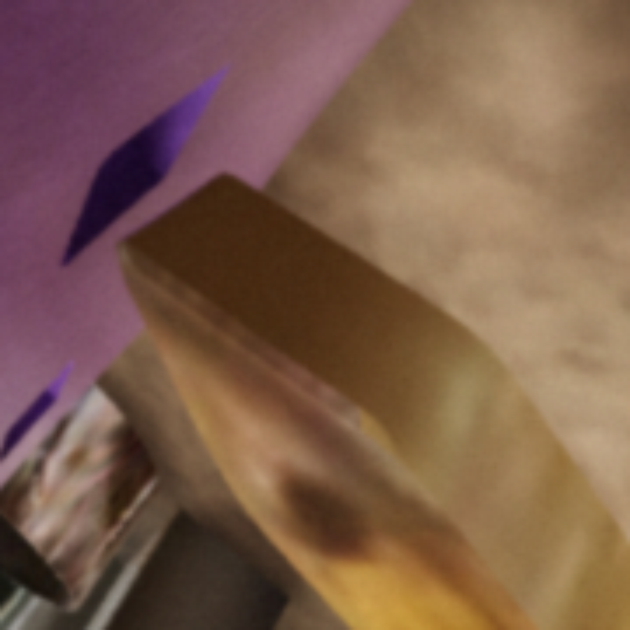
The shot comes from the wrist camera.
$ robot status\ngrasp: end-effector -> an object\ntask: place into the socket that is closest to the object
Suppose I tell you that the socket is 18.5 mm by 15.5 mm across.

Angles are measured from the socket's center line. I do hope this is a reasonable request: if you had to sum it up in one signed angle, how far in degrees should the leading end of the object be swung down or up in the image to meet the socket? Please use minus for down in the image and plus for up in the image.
-8.5°
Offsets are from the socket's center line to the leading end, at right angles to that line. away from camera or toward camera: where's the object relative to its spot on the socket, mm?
away from camera, 3.9 mm
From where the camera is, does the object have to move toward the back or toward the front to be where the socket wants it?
front
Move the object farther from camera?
No
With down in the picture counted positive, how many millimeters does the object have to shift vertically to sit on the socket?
-0.6 mm
